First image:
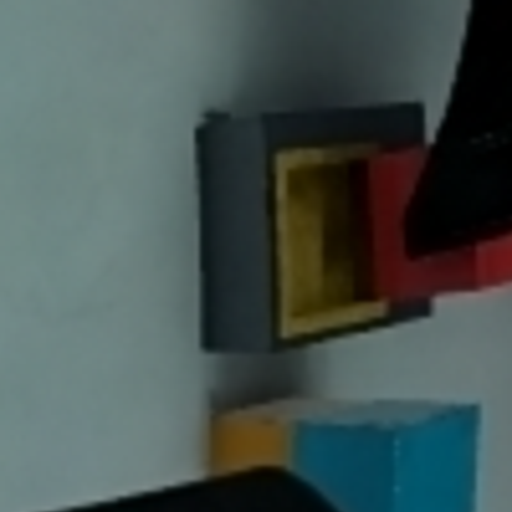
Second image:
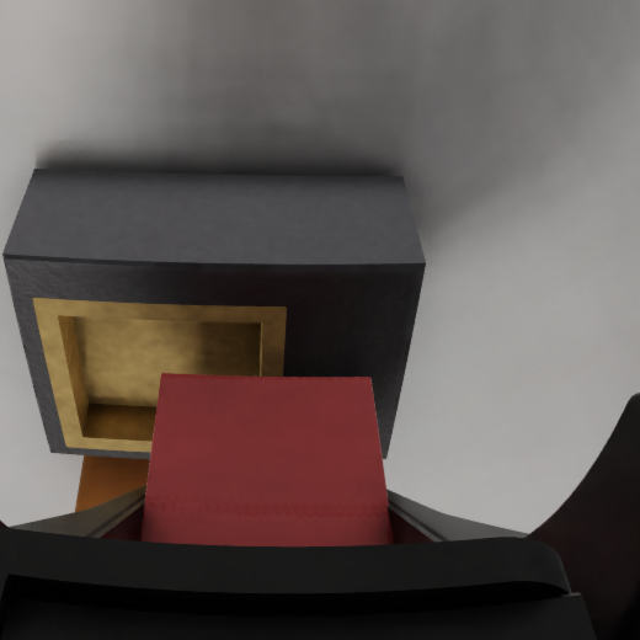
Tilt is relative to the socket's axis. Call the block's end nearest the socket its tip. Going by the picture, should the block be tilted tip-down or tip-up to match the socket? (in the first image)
tip-up
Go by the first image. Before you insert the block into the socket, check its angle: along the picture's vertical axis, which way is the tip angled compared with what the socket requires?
Down
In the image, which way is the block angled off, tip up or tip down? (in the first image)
Tip down
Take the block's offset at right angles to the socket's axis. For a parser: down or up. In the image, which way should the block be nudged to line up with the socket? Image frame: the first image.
down
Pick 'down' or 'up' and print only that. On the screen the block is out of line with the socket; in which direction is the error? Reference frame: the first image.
up
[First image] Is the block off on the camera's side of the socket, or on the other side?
the other side
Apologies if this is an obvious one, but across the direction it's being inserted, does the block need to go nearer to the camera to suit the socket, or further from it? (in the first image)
nearer
